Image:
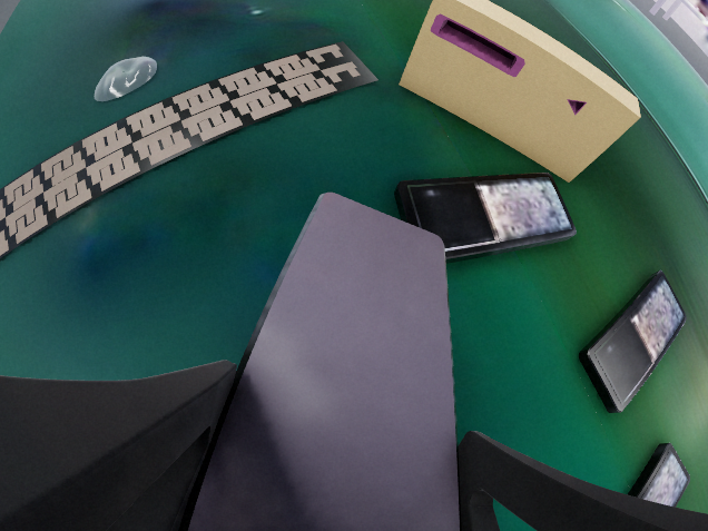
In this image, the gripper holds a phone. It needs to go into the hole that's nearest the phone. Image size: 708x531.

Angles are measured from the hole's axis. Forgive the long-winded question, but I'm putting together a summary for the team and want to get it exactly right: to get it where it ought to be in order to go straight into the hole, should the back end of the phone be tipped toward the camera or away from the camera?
Away
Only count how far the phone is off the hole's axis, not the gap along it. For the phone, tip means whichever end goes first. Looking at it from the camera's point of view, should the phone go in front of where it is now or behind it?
front
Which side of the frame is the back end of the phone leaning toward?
Right
